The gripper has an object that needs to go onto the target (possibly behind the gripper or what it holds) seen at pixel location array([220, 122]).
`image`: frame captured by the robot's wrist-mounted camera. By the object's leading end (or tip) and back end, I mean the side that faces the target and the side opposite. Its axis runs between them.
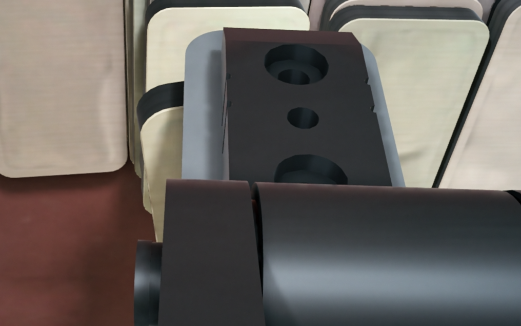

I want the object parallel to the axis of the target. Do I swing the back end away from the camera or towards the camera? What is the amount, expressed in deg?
6.4° towards
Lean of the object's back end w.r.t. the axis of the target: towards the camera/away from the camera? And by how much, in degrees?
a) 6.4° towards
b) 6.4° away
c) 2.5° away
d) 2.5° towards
b
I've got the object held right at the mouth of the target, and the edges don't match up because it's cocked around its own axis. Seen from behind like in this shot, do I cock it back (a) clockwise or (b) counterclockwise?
a
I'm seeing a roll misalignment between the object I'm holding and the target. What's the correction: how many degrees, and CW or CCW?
7.8° CW
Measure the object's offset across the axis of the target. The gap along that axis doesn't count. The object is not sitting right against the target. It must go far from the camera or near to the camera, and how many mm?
Far from the camera, by 12 mm.
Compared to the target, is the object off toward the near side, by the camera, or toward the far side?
Toward the near side, 12 mm.
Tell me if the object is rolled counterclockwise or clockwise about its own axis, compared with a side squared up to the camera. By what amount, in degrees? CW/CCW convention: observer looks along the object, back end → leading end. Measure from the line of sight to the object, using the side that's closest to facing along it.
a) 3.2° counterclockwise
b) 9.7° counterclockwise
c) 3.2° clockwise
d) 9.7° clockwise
d
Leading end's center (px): (247, 197)
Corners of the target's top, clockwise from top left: (146, 7), (315, 5), (278, 211), (141, 218)
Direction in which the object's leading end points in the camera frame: [-0.16, -0.74, 0.65]
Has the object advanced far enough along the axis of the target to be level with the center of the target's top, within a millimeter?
No
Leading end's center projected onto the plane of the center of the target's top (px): (211, 69)
